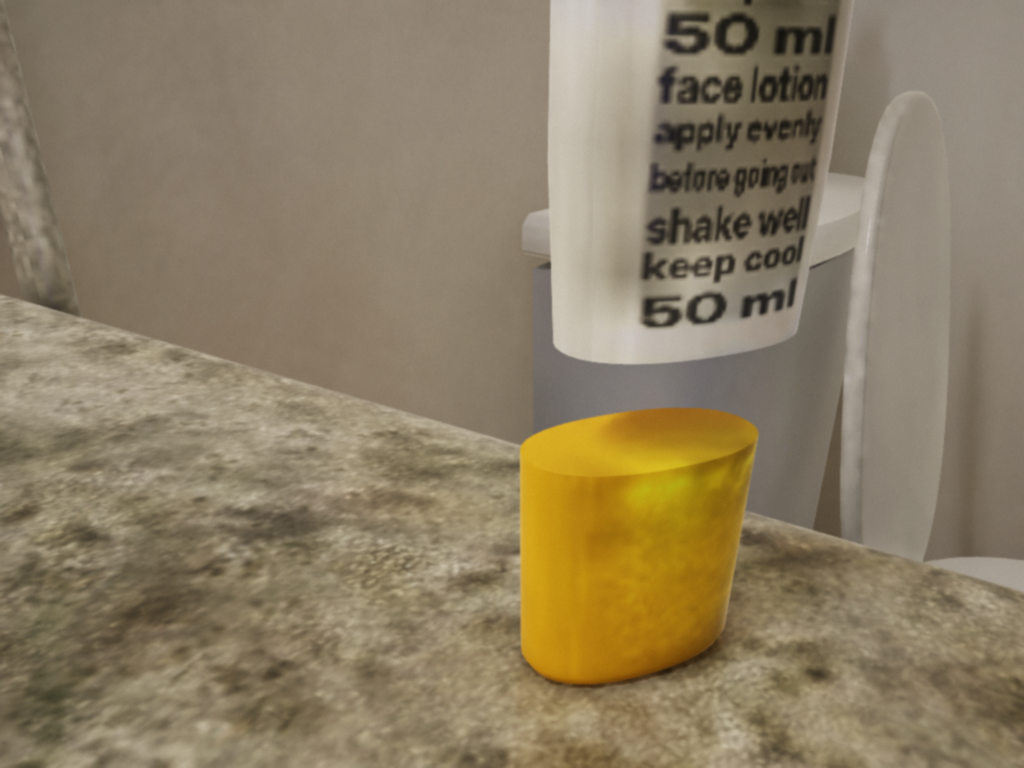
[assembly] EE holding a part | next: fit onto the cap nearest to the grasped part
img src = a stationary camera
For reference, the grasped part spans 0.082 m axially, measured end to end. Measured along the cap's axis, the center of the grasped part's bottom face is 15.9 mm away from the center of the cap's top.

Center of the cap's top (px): [642, 439]
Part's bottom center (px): [678, 334]
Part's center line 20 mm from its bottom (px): [690, 193]
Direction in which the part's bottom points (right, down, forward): [-0.02, 0.93, 0.36]
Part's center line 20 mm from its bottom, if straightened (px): [692, 193]
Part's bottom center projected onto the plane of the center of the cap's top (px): [668, 436]
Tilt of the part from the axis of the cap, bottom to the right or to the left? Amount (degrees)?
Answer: 1° right
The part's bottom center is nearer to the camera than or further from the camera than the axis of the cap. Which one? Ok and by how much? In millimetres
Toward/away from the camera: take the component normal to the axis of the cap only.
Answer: 2 mm further
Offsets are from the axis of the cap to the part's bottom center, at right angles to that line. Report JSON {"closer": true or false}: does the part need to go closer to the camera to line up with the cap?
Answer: {"closer": true}
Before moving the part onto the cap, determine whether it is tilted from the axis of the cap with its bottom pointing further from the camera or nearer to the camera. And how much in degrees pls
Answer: 0°
